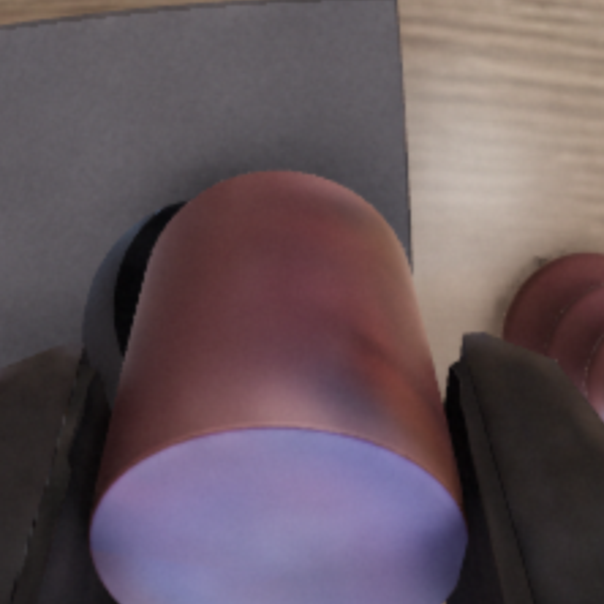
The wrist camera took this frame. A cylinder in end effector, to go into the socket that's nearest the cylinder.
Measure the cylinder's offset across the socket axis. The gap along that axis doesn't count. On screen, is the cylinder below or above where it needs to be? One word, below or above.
above

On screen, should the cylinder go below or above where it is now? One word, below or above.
below

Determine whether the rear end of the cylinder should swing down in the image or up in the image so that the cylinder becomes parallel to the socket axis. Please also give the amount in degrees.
up, 26 degrees

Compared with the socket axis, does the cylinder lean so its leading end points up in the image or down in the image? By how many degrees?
up, 26 degrees

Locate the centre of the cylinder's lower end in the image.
(278, 307)

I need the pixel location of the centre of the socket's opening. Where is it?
(208, 351)

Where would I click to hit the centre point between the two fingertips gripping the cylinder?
(279, 419)

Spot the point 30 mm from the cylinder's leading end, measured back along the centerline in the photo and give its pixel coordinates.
(277, 488)

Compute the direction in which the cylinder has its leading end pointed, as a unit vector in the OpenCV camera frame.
[0.00, -0.54, 0.84]

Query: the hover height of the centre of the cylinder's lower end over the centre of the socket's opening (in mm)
13 mm

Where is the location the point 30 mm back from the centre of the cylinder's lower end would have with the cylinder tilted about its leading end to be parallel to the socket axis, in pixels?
(284, 376)
